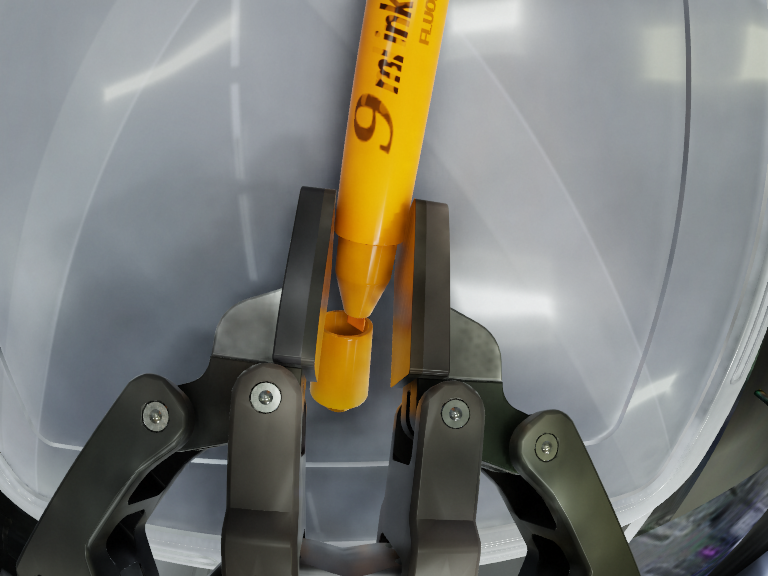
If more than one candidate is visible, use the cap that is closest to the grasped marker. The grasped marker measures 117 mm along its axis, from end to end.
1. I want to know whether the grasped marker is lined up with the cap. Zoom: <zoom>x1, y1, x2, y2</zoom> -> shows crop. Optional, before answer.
<zoom>270, 240, 440, 410</zoom>
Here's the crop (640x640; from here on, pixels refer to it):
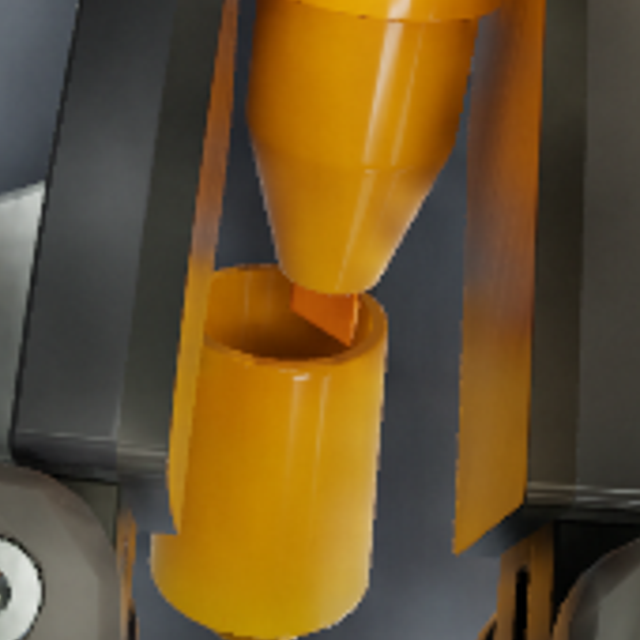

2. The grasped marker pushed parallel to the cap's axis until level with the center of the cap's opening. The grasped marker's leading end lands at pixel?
[325, 362]

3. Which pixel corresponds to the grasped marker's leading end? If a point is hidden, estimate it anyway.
[328, 335]

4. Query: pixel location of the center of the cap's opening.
[282, 312]

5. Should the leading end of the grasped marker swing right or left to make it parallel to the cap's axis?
Right

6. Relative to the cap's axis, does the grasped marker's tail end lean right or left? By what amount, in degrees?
Right, 2°

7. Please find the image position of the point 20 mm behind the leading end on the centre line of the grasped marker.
[367, 69]

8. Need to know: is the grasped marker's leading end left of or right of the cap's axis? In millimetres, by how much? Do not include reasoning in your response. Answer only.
Right, 3.5 mm

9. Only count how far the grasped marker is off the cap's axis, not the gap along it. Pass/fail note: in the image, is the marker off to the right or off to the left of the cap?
Off to the right

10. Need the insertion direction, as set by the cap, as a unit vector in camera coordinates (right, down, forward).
[-0.13, 0.91, 0.40]

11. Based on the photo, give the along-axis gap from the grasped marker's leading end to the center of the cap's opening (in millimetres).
2.2 mm

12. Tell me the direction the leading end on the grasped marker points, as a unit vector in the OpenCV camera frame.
[-0.16, 0.90, 0.40]

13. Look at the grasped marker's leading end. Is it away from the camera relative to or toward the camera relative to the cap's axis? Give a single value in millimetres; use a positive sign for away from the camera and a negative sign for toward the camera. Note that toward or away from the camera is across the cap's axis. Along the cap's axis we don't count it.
-6.5

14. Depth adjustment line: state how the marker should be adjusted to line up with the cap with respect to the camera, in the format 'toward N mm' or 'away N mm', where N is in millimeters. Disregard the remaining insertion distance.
away 6.5 mm

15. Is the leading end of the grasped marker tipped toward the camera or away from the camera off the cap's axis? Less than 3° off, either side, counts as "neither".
neither
